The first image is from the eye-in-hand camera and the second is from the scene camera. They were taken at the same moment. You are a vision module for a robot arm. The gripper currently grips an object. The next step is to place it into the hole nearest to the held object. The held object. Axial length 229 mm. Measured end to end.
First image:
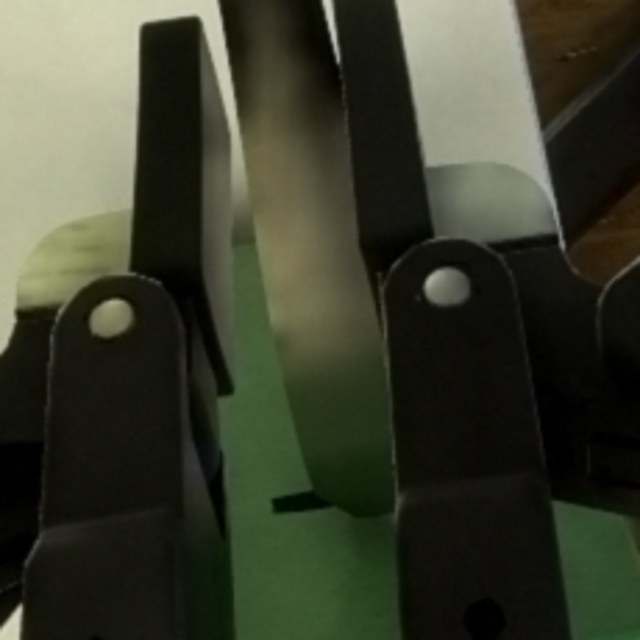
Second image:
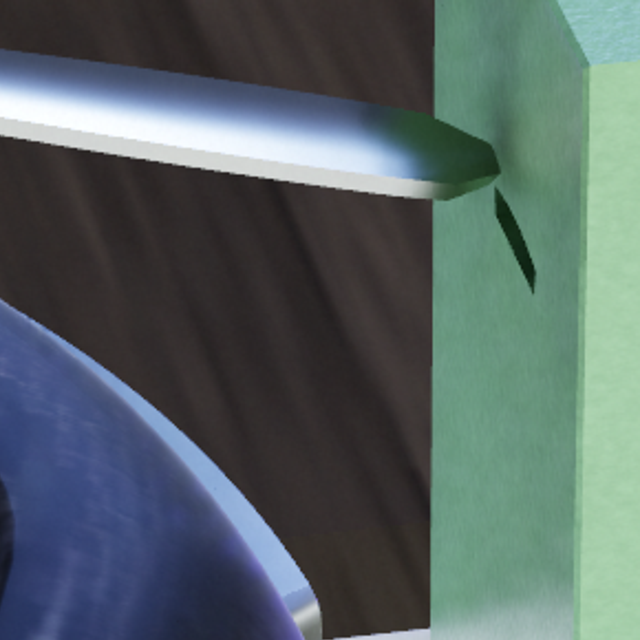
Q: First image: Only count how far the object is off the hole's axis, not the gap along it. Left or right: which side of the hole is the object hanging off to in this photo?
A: right

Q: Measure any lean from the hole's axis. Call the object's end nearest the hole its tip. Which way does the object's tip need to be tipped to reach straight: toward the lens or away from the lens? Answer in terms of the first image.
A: Toward the lens, by 15°.

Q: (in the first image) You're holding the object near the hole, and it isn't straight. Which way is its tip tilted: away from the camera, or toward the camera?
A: away

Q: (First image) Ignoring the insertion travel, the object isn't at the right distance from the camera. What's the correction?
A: Move it farther from the camera.
